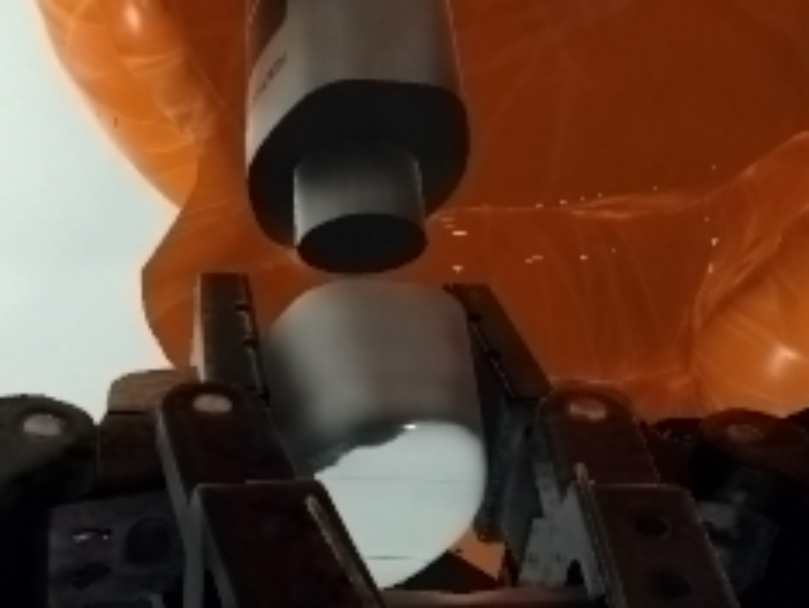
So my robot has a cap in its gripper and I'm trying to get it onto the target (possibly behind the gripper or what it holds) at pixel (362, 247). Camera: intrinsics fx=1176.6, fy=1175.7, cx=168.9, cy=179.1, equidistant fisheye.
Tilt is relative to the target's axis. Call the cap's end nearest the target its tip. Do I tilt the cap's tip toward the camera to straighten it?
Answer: Yes.
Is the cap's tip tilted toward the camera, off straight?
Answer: No.
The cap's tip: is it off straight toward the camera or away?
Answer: Away, by 13°.
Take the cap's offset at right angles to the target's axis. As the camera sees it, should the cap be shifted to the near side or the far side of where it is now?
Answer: the near side
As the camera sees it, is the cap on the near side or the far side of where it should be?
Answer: the far side
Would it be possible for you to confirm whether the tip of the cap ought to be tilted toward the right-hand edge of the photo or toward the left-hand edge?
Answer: It ought to be tilted toward the right-hand edge.
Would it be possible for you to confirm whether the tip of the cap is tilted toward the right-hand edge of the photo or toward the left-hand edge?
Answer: It is tilted toward the left-hand edge.
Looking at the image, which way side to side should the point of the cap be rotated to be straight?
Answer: Right
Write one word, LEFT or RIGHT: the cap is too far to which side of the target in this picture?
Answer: LEFT
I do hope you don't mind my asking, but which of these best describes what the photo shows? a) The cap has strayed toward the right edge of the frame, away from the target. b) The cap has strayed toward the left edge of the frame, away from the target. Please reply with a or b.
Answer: b
